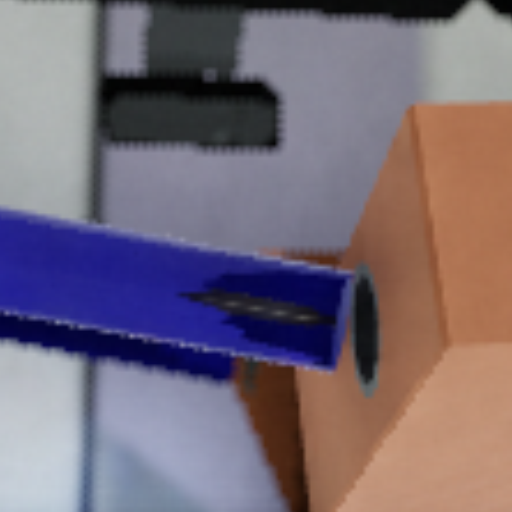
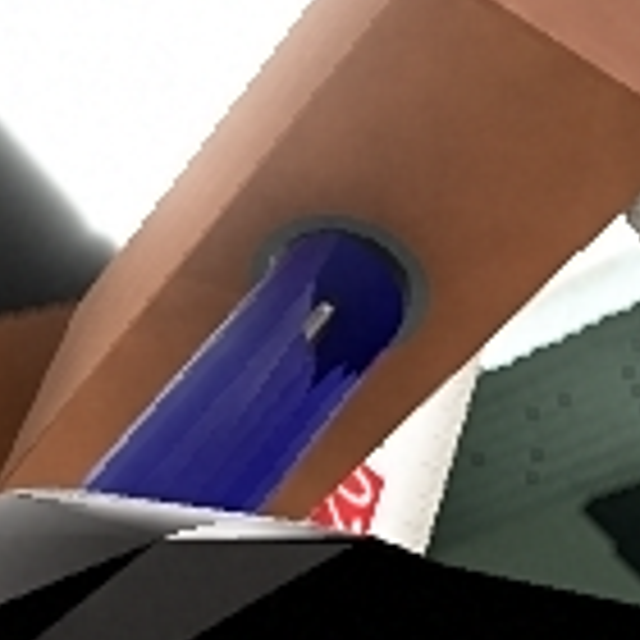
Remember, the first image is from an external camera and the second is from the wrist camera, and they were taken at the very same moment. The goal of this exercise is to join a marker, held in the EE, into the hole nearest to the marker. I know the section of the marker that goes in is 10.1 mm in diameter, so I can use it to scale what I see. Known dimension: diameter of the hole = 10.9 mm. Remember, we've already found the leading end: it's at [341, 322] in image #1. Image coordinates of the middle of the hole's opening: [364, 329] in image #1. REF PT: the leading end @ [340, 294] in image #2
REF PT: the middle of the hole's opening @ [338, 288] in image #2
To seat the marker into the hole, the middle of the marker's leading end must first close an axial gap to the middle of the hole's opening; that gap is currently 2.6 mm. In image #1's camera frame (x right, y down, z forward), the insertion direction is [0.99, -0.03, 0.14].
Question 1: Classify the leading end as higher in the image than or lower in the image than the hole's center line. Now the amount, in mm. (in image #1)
0.8 mm higher
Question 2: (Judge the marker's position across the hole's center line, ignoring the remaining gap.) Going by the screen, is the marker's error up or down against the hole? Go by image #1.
The error is up on the screen.
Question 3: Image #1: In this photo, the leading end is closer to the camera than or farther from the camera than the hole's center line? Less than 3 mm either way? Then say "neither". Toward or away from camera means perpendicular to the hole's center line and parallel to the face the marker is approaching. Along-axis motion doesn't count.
neither
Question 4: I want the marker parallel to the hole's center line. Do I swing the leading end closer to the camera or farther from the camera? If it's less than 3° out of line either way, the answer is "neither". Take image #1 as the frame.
Farther
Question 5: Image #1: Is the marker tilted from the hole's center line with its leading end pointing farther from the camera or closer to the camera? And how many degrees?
5° closer
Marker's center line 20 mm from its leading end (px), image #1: [139, 284]
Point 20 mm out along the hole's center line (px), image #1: [162, 337]
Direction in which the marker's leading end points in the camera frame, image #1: [0.98, 0.18, 0.04]
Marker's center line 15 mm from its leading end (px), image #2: [255, 398]
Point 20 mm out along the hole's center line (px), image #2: [279, 466]
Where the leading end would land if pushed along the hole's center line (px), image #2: [347, 273]
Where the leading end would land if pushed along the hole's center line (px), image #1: [367, 321]
